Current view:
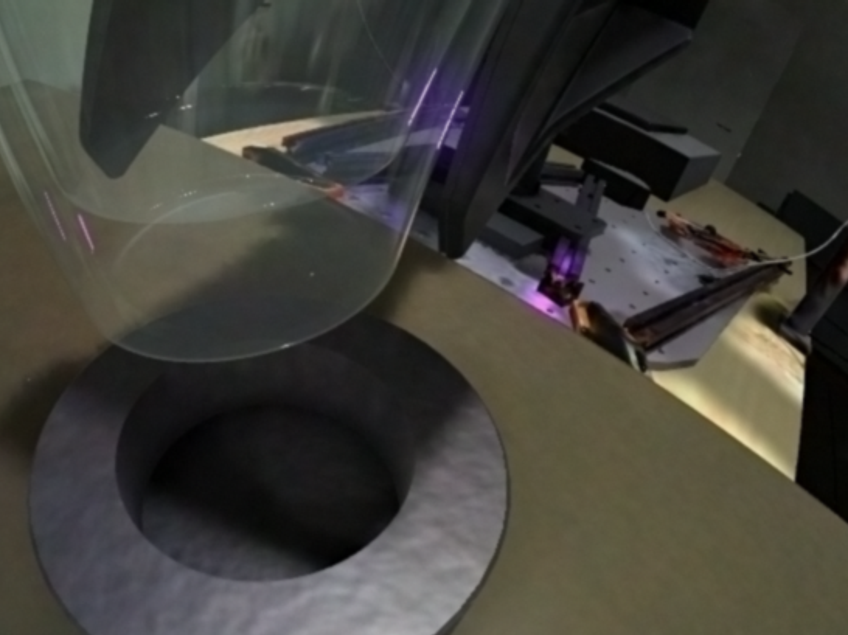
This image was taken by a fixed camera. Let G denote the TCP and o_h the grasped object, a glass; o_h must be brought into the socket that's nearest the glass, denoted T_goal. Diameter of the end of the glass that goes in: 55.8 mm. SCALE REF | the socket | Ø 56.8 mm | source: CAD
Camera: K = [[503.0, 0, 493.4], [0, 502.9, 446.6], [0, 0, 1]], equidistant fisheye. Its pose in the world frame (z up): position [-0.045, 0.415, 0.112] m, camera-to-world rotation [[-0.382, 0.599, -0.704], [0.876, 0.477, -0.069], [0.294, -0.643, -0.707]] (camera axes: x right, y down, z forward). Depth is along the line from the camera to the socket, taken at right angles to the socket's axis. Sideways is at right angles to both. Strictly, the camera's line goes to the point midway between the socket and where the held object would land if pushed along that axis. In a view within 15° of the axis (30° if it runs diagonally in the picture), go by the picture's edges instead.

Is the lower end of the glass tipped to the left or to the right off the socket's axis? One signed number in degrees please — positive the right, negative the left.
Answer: 5.1

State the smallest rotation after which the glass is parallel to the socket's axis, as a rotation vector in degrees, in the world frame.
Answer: [0, -7, 0]

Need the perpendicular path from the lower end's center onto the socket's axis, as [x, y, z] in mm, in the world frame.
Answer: [4.1, 9.2, 0.0]

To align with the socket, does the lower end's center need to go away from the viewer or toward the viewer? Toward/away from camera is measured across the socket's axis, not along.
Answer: toward

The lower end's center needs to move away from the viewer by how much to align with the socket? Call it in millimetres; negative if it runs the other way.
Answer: -9.5

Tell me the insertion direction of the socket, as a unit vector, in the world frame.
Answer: [0.00, 0.00, -1.00]

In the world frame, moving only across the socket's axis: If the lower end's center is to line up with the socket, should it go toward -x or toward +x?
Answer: +x

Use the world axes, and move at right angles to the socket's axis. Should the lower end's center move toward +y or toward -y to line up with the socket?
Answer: +y

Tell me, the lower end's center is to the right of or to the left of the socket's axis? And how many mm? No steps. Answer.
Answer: 3.5 mm left

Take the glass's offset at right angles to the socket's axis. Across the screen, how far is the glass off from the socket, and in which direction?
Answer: 3.5 mm to the left

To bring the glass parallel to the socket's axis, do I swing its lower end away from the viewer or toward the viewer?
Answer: toward

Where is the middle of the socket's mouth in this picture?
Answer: [263, 437]

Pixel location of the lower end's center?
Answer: [238, 250]

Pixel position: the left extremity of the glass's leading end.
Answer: [88, 275]

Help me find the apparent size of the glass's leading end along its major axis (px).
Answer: 317

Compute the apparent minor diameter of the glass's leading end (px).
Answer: 181

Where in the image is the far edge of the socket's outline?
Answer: [256, 339]

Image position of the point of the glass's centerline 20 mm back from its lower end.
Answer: [231, 127]

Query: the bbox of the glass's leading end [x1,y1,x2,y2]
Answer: [83, 180, 398, 369]

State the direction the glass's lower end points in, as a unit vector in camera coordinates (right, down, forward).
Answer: [-0.24, 0.57, 0.79]

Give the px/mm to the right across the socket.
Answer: 5.4

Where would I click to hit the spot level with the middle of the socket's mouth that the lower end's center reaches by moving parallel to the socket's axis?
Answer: [243, 401]

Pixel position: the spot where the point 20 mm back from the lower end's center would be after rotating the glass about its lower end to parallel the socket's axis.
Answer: [245, 123]

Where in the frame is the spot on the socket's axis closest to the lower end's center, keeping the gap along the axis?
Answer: [260, 281]

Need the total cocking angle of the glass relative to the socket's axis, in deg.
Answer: 6.8
